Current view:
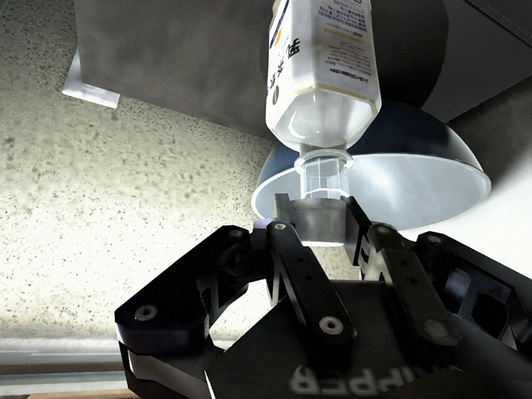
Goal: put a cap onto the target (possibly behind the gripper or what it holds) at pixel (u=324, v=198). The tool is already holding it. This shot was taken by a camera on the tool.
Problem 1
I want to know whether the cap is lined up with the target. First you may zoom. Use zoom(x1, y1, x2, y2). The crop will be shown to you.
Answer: zoom(270, 150, 380, 260)
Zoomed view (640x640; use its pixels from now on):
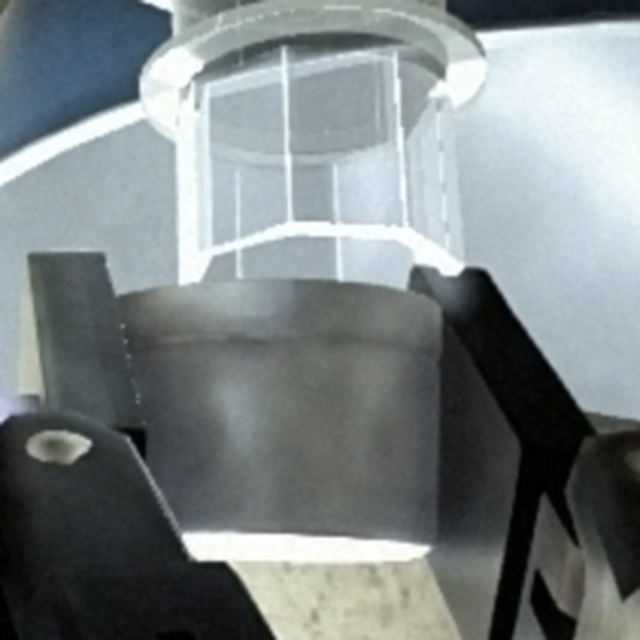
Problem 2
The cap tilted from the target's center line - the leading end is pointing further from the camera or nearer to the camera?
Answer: nearer
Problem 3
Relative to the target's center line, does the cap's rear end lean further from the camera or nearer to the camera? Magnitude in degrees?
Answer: further, 10 degrees
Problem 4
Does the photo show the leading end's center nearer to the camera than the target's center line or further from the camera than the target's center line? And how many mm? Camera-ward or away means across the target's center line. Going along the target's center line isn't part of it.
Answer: nearer, 2.9 mm
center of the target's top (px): (317, 281)
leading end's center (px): (264, 312)
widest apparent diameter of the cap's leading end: 350 px
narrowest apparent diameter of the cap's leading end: 65 px
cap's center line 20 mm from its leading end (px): (265, 531)
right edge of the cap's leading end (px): (443, 311)
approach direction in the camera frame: [0.03, -0.93, 0.37]
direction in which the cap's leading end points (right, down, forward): [0.03, -0.98, 0.20]
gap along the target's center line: 4.0 mm
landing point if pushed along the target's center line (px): (263, 271)
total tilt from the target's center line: 10 degrees
